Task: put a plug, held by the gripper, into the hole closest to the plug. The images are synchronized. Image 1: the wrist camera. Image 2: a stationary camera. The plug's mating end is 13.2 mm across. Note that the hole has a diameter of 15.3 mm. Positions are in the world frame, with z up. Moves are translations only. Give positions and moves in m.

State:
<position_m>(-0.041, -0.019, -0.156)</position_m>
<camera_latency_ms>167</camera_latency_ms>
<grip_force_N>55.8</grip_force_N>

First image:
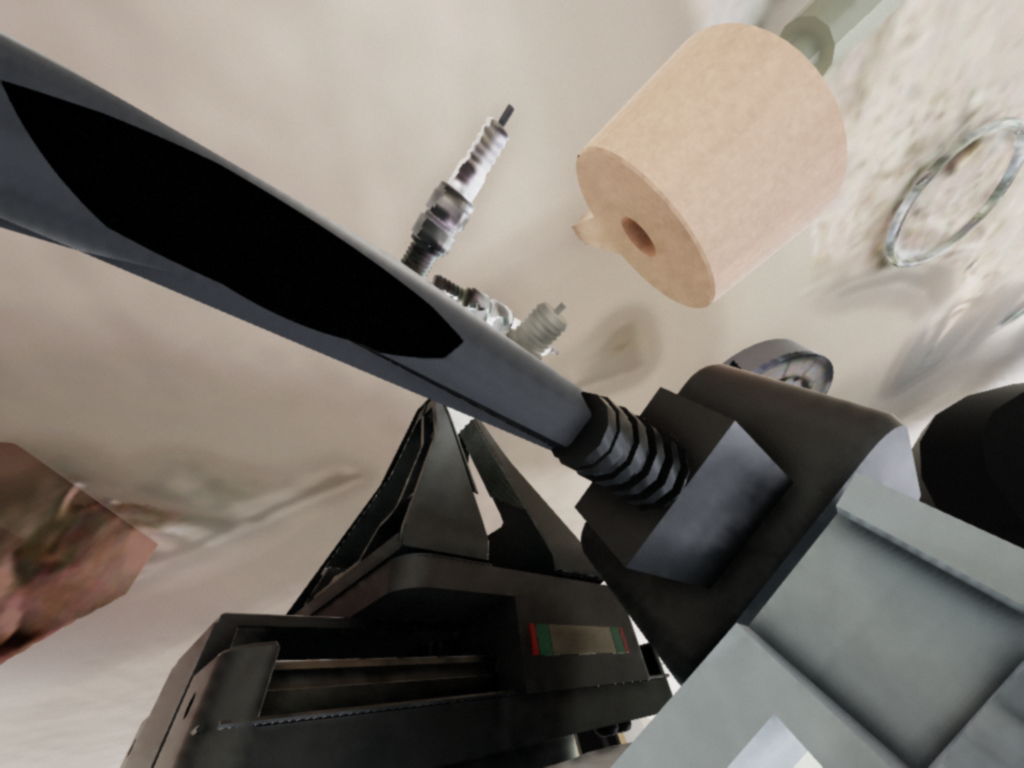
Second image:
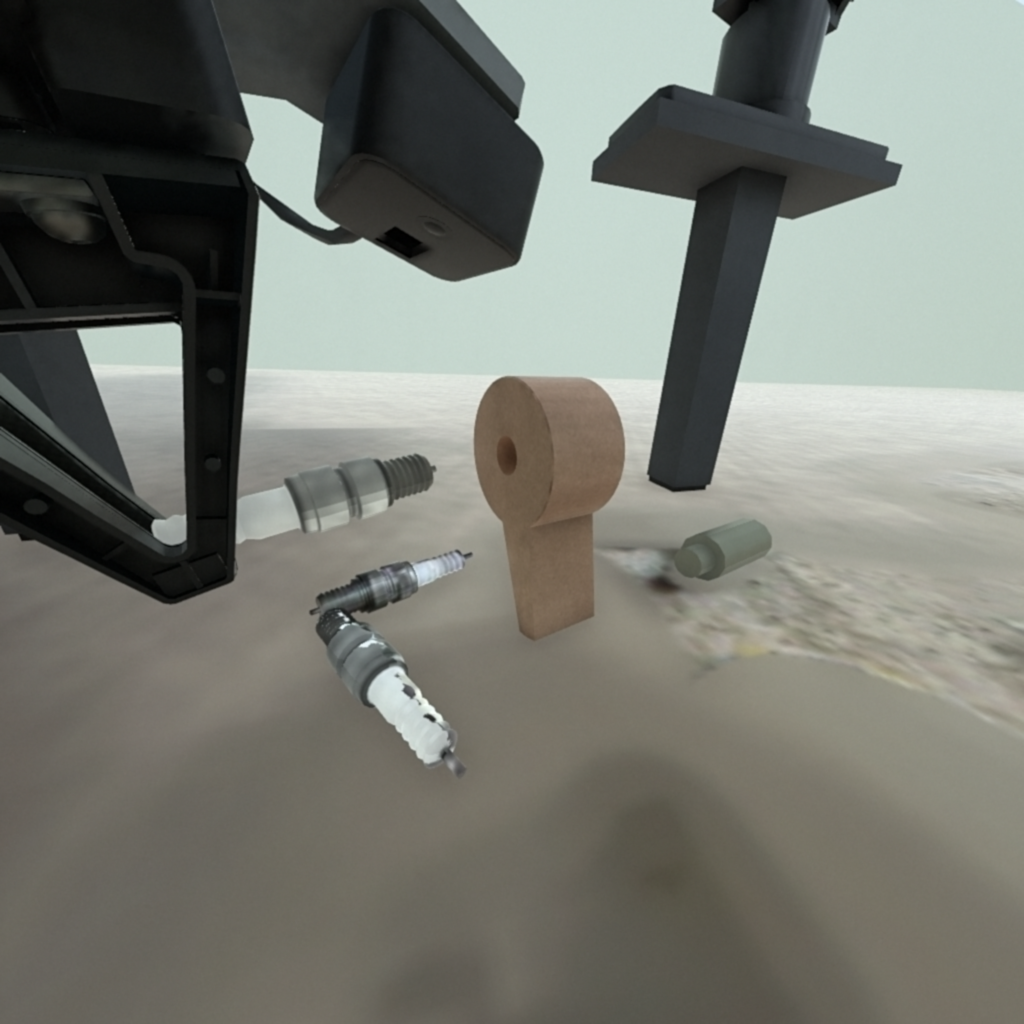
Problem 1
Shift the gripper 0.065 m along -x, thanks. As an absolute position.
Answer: (-0.106, -0.019, -0.156)
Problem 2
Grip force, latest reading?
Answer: 55.8 N
